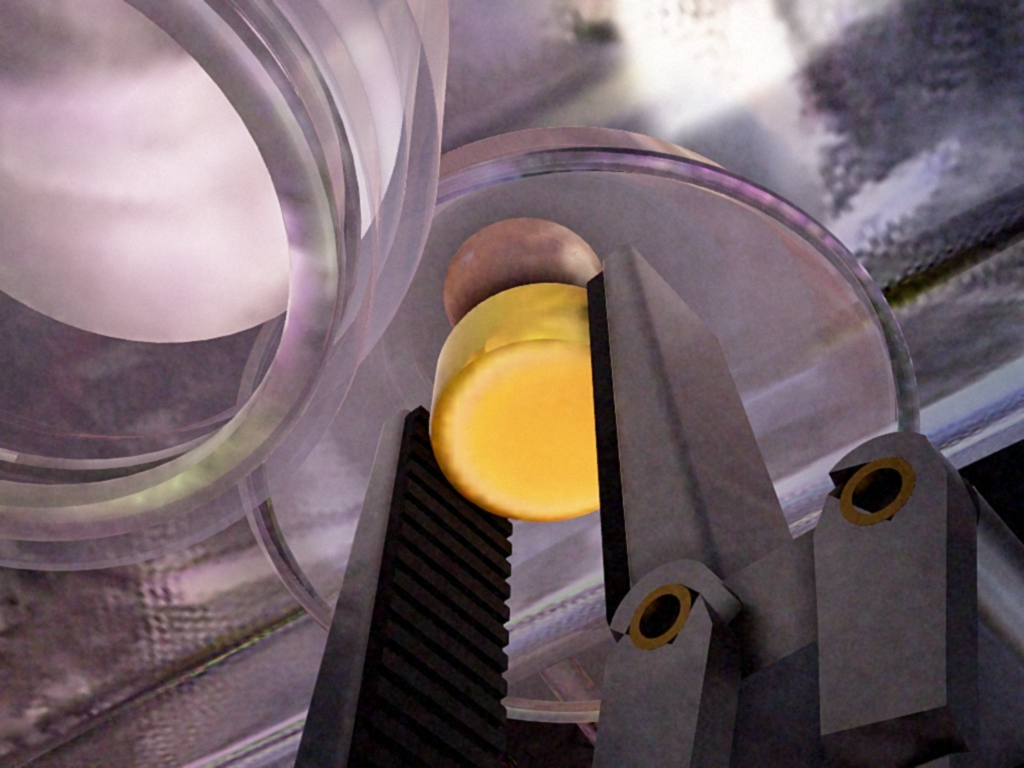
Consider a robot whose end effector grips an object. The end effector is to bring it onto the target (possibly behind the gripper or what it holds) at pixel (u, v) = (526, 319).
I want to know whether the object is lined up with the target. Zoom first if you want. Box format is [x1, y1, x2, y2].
[330, 160, 630, 460]
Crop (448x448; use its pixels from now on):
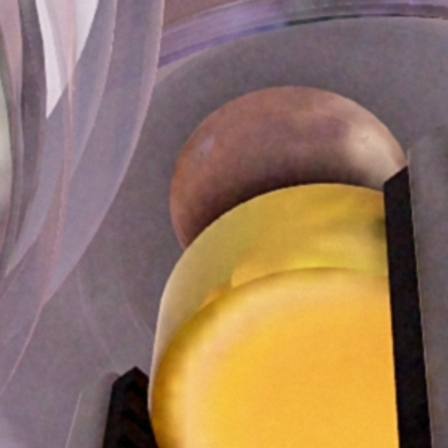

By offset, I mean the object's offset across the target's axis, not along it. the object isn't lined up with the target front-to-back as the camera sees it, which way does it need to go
forward, toward the camera

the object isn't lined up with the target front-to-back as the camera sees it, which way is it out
back, away from the camera

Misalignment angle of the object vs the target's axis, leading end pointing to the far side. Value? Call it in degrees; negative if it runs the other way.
-6

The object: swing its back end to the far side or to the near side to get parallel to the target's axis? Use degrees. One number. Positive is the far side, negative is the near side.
-6

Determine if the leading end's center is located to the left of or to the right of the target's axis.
right

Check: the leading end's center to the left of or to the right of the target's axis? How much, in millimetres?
2.0 mm right
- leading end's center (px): [319, 323]
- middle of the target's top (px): [293, 237]
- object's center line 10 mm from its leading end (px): [323, 386]
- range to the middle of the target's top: 16.9 cm
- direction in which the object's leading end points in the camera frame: [-0.02, -0.58, 0.82]
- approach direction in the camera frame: [-0.01, -0.49, 0.87]
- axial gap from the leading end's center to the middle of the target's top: 5.6 mm
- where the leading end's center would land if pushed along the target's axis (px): [317, 296]
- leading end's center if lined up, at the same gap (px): [294, 263]
